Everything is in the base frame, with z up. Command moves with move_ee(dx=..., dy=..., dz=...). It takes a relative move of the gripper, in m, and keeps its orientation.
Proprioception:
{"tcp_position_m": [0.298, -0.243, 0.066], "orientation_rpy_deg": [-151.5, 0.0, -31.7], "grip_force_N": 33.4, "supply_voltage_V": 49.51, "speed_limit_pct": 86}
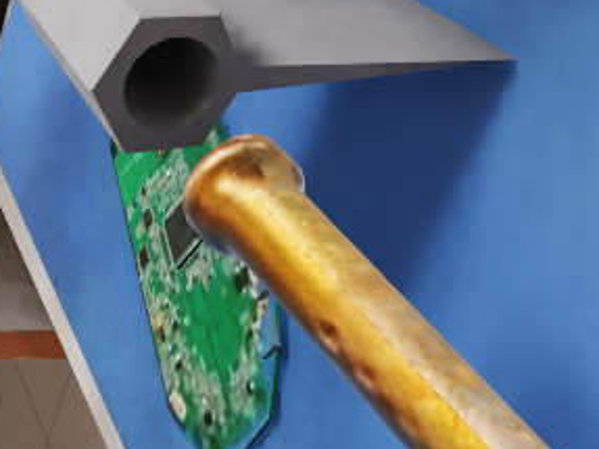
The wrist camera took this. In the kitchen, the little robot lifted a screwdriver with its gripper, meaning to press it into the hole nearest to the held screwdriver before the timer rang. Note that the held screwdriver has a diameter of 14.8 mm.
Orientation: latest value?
[-151.5, 0.0, -31.7]
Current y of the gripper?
-0.243
